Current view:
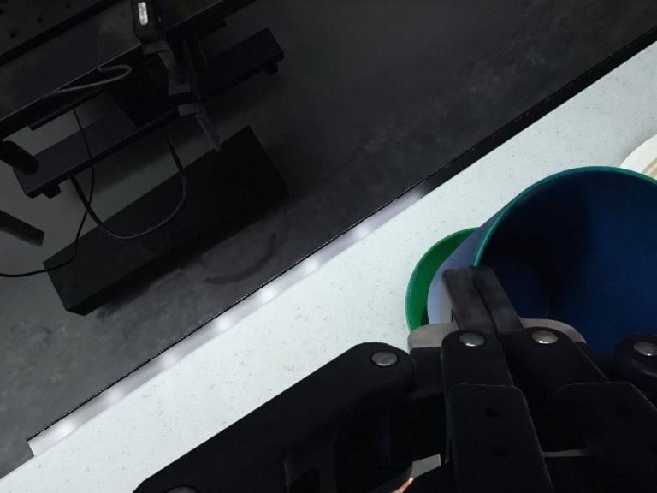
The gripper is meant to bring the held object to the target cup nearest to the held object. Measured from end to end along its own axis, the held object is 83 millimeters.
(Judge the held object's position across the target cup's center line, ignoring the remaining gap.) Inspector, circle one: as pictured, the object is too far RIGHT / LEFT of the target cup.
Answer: Left
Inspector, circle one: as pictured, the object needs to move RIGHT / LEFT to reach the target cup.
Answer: Right
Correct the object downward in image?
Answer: No
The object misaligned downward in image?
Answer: Yes
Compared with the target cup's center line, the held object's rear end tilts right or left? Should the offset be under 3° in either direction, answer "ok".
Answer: Right
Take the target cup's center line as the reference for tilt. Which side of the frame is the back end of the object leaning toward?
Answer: Right
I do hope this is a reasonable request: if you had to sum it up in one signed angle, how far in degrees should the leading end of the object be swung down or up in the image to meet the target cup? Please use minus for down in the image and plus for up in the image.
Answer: -8.9°
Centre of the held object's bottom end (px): (488, 306)
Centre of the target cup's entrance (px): (490, 307)
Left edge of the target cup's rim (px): (408, 308)
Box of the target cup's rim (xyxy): [409, 229, 572, 391]
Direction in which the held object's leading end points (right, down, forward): [-0.13, 0.08, 0.99]
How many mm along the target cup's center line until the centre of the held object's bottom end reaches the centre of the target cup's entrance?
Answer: Can't tell exactly from nearly end-on: about 30 to 61 mm. A side view would help.
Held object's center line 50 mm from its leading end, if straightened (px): (521, 284)
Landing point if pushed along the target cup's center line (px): (470, 318)
